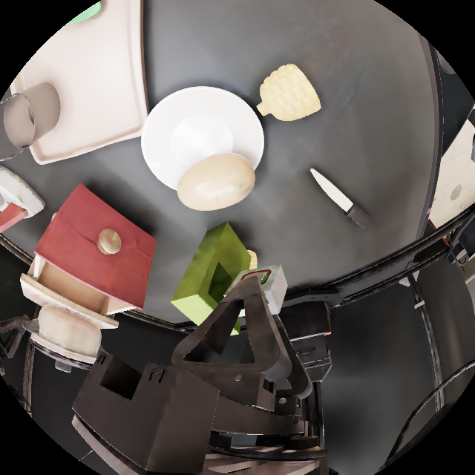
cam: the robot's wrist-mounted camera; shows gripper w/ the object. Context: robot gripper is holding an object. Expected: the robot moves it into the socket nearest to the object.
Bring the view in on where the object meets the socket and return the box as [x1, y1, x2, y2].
[180, 230, 320, 370]
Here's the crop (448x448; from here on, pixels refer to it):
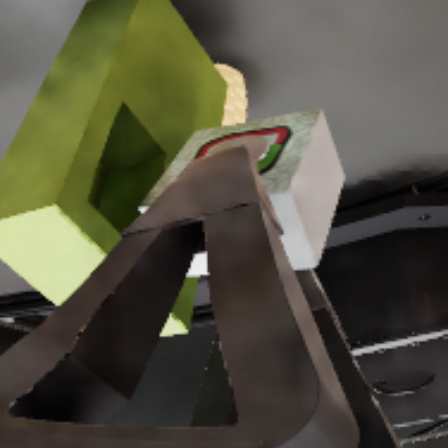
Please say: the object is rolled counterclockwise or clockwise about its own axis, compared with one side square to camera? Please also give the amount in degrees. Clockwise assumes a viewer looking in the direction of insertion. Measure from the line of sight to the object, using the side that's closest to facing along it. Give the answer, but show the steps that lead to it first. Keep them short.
Across its leading end, its midline runs from (167, 166) to (198, 232)
Square to the camera, that would run from (179, 159) to (187, 240)
So it's rolled about 33° counterclockwise
Answer: Counterclockwise, 33°
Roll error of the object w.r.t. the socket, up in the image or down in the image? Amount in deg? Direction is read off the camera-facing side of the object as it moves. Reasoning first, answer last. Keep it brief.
Across its leading end, its midline runs from (167, 166) to (198, 232)
Matched to the socket, that would run from (163, 173) to (201, 224)
So it's rolled about 15° up in the image
Answer: Up, 15°
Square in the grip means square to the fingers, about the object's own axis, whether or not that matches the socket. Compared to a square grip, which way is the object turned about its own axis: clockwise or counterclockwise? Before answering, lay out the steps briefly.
Across its leading end, its midline runs from (167, 166) to (198, 232)
Square in the fingers, that would run from (164, 172) to (201, 225)
So it's rolled about 14° clockwise
Answer: Clockwise
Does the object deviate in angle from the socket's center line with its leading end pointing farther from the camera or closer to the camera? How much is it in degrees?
Farther, 3°
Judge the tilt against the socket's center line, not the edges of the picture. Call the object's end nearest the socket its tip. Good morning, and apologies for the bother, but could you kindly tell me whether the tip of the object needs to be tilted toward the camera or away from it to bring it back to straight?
Toward
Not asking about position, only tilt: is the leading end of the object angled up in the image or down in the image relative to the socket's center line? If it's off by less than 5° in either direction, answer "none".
Up
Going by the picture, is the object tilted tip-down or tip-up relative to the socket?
tip-up
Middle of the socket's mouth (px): (131, 175)
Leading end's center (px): (183, 200)
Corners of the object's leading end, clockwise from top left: (194, 130), (221, 193), (171, 277), (136, 208)
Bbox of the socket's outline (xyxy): [85, 98, 167, 256]
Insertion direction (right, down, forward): [-0.84, 0.38, 0.39]
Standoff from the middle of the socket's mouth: 12.6 mm
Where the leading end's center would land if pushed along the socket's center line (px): (142, 211)
